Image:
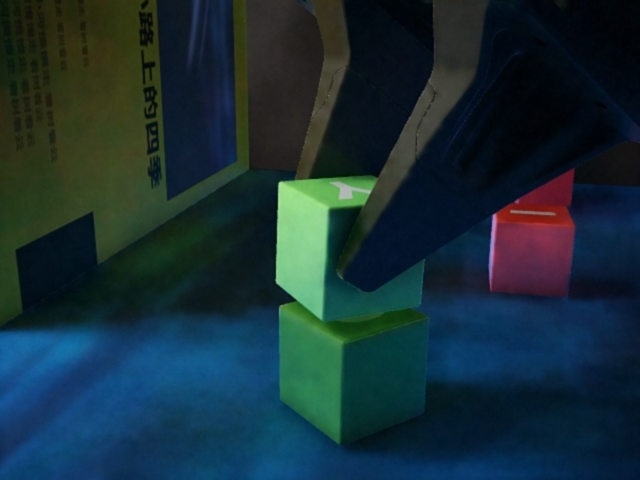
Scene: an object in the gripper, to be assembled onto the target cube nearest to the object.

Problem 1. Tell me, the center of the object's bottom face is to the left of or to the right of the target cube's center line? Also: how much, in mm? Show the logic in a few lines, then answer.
Bottom at (346, 295), target cube at (353, 310)
Gap along the axis ≈ 3.4 mm
Pushed straight on, it lands at (345, 306)
Its miss has a component of 7.7 px to the left
Scale that way ≈ 3.63 px/mm
Offset = 7.7 / 3.63 = 2.1 mm
So: 2.1 mm left
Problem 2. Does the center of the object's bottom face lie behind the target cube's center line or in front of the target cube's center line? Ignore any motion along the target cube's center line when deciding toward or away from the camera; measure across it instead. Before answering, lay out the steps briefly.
Bottom at (346, 295), target cube at (353, 310)
Gap along the axis ≈ 3.4 mm
Pushed straight on, it lands at (345, 306)
Its miss has a component of 3.4 px away from the viewer
Scale that way ≈ 1.41 px/mm
Offset = 3.4 / 1.41 = 2.4 mm
So: Behind
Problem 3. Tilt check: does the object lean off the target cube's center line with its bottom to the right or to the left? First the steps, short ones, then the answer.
Bottom at (346, 295)
20 mm back along its center line: (350, 225)
If it were straight, that would be at (347, 225)
The difference has a component of 2.6 px to the right
At about 3.74 px/mm, that's 2.6 / 3.74 = 0.7 mm
Its back end leans asin(0.7 / 20) = 2° that way, so its bottom points to the left
So: Left
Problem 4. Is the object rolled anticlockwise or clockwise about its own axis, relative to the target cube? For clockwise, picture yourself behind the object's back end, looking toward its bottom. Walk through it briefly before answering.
Across its bottom, its midline runs from (297, 302) to (391, 288)
Matched to the target cube, that would run from (301, 305) to (387, 285)
So it's rolled about 9° clockwise
So: Clockwise
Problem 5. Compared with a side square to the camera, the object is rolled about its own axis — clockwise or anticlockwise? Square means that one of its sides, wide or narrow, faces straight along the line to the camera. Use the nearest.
Anticlockwise
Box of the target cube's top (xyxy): [277, 282, 431, 343]
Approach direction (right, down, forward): [-0.01, 0.95, 0.30]
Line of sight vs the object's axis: 69 deg
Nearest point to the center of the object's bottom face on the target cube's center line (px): (353, 298)
